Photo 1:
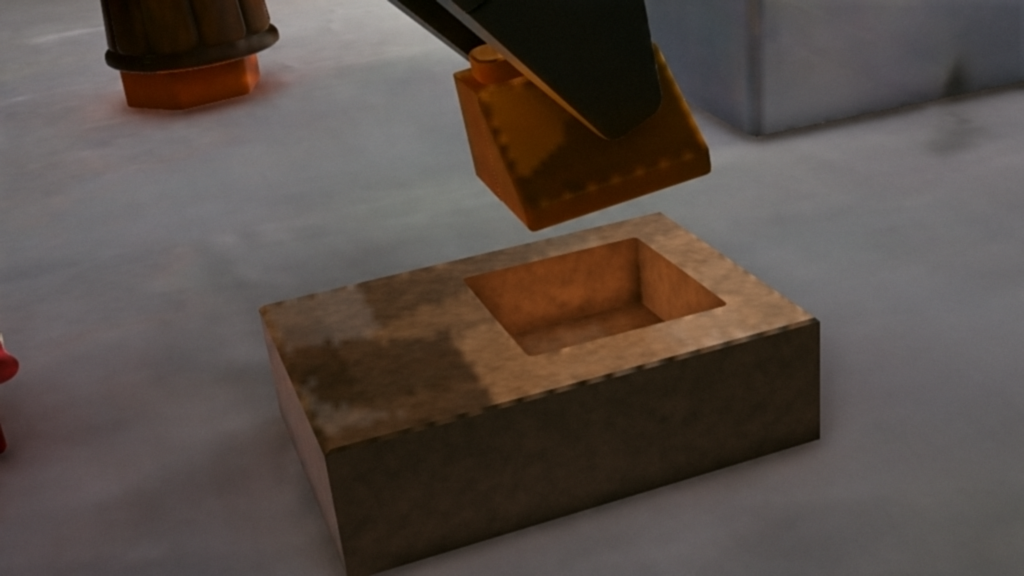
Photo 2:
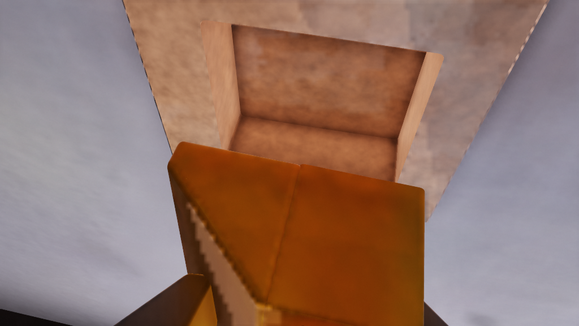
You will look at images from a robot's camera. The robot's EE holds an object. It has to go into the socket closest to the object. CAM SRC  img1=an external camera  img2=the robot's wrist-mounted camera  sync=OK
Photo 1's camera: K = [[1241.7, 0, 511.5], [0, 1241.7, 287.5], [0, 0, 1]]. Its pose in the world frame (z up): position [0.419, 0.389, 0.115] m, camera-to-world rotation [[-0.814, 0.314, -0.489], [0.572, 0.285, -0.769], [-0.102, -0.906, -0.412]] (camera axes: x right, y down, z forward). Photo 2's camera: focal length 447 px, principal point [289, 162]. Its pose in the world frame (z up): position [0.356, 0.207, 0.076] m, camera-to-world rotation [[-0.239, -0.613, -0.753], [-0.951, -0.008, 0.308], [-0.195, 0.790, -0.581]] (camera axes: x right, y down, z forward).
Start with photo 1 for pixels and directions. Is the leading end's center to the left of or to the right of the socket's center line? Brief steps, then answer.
Leading end at [588, 174], socket at [588, 291]
Gap along the axis ≈ 21.4 mm
Pushed straight in, it lands at [597, 288]
Its miss has a component of 9.2 px right
Scale that way ≈ 5.65 px/mm
Offset = 9.2 / 5.65 = 1.6 mm
Answer: right

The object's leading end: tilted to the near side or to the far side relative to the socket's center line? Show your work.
Leading end at [588, 174]
10 mm back along its center line: [577, 119]
If it were straight, that would be at [583, 117]
The difference has a component of 0.9 px to the near side
At about 1.75 px/mm, that's 0.9 / 1.75 = 0.5 mm
Its rear end leans asin(0.5 / 10) = 3° that way, so its leading end points to the far side
Answer: far side

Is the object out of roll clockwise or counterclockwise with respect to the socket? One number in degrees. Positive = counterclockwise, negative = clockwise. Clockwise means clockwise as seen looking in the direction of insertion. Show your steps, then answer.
Across its leading end, its midline runs from [500, 202] to [673, 146]
Matched to the socket, that would run from [501, 203] to [671, 145]
So it's rolled about 2° clockwise
Answer: -2

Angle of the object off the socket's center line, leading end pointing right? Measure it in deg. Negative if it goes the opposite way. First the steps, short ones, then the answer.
Leading end at [588, 174]
10 mm back along its center line: [577, 119]
If it were straight, that would be at [583, 117]
The difference has a component of 6.2 px left
At about 5.99 px/mm, that's 6.2 / 5.99 = 1.0 mm
Its rear end leans asin(1.0 / 10) = 6° that way, so its leading end points right
Answer: 6

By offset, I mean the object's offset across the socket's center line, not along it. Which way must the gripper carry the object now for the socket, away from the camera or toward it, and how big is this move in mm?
Toward the camera, 1.1 mm.
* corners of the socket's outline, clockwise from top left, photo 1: [460, 278], [637, 236], [729, 304], [529, 357]
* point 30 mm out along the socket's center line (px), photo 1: [574, 128]
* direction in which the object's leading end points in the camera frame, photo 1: [0.20, 0.87, 0.45]
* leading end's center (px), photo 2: [290, 232]
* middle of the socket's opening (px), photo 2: [311, 119]
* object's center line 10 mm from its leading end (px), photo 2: [275, 292]
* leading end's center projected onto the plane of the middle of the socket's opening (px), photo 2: [313, 127]
